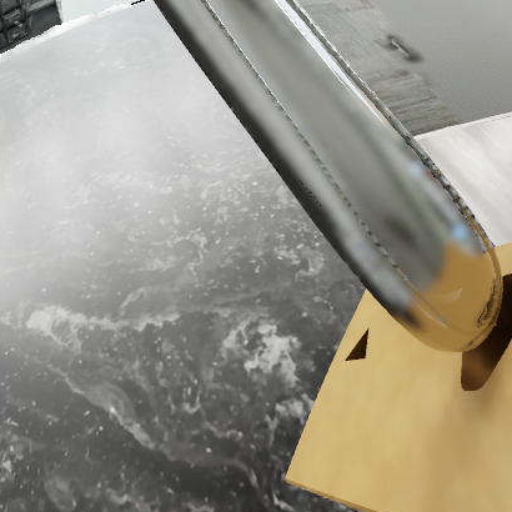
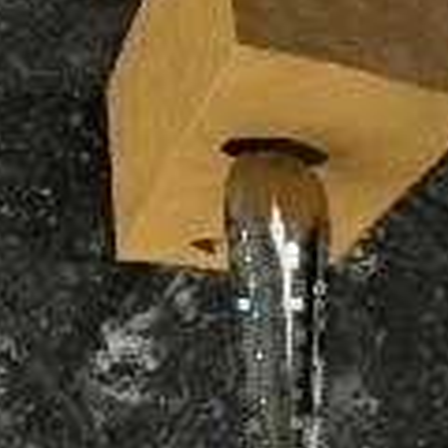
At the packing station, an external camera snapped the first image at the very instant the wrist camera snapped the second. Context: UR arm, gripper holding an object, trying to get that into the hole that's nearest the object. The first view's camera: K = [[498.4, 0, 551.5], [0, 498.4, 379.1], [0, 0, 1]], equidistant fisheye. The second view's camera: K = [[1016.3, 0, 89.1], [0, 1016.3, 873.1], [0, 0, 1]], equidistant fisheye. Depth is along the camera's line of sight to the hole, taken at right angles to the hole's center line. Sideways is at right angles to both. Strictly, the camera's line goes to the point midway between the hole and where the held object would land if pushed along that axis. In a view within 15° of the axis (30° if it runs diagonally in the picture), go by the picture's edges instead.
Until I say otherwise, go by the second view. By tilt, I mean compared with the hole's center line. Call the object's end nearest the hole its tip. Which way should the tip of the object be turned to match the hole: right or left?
Left
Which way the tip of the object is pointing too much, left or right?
It points too much to the right.
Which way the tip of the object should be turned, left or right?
It should be turned to the left.
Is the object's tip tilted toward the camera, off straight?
No.
